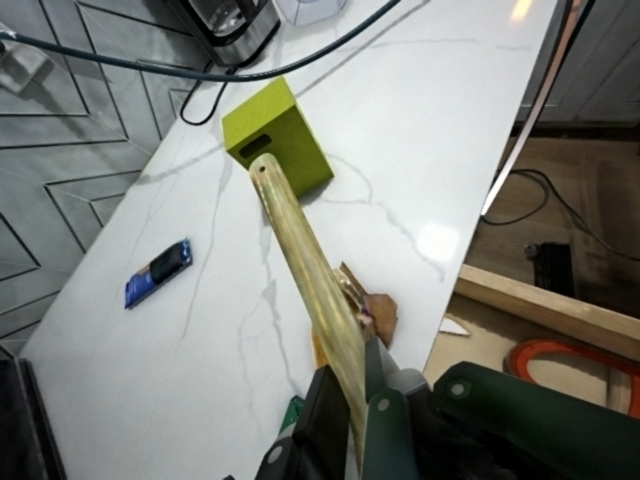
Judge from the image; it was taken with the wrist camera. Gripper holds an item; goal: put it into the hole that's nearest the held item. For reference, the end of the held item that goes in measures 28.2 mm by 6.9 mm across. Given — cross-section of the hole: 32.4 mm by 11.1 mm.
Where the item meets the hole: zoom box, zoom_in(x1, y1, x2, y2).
zoom_in(180, 110, 320, 250)
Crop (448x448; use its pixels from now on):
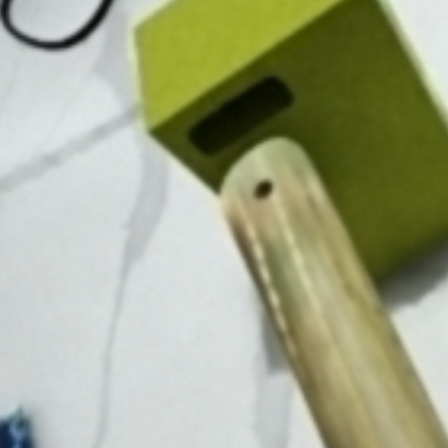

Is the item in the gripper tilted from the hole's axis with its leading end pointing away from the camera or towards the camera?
away

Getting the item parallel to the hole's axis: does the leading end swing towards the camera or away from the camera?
towards

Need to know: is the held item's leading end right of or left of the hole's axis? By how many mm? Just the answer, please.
right, 0.9 mm

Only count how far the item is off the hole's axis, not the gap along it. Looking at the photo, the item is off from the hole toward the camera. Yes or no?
No

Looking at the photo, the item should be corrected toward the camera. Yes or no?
Yes

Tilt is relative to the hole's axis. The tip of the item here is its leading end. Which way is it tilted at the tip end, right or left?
left

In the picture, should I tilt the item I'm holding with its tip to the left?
No
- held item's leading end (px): (252, 158)
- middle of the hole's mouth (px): (239, 116)
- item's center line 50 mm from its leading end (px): (309, 279)
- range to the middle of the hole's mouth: 21.4 cm
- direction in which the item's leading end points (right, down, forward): [-0.42, -0.78, 0.47]
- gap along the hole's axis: 12.3 mm
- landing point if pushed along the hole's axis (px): (246, 130)
